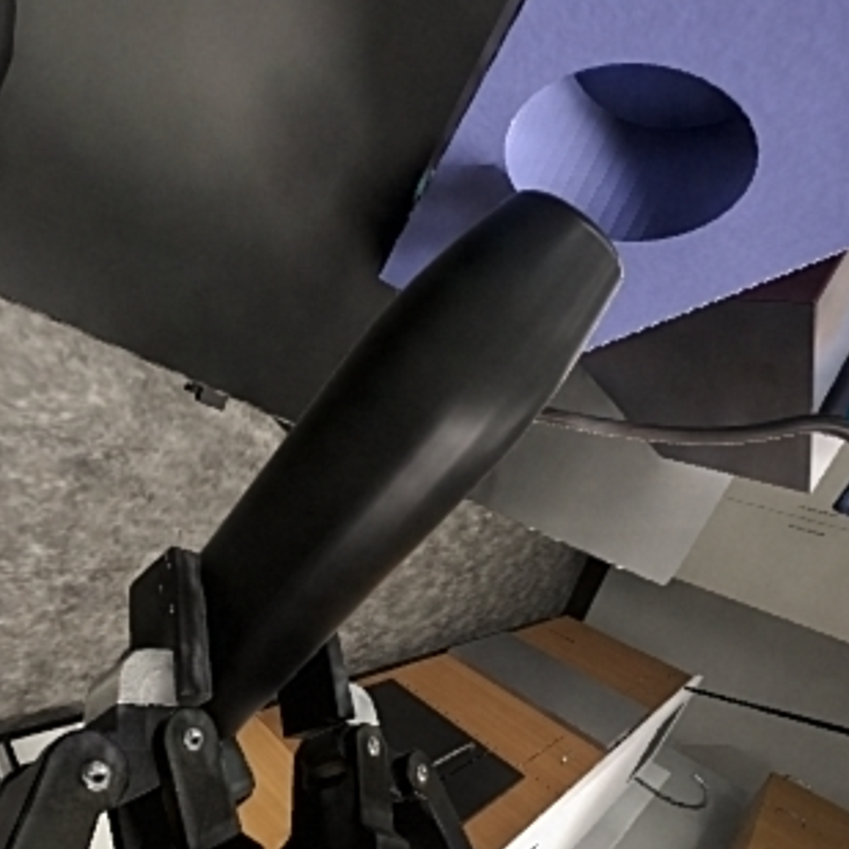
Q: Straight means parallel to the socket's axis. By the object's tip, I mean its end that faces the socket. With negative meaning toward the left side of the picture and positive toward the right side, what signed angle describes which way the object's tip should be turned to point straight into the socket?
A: -17°

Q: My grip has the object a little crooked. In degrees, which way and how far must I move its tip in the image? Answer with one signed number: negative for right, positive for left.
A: 17°

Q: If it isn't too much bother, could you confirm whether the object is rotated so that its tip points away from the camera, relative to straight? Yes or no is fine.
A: No

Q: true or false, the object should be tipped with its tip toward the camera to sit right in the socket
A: false

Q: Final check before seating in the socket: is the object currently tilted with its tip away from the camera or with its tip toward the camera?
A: It is tilted with its tip 13° toward the camera.

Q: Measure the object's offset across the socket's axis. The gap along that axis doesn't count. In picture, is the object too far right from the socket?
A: No

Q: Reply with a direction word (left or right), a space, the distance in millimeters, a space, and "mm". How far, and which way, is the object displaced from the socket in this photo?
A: left 1.9 mm

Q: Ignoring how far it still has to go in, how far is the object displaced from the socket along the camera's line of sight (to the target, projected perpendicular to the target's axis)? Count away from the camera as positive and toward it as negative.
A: +4.8 mm

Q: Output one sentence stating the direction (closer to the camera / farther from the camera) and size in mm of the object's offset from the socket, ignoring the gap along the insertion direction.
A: The object is 4.8 mm farther from the camera.
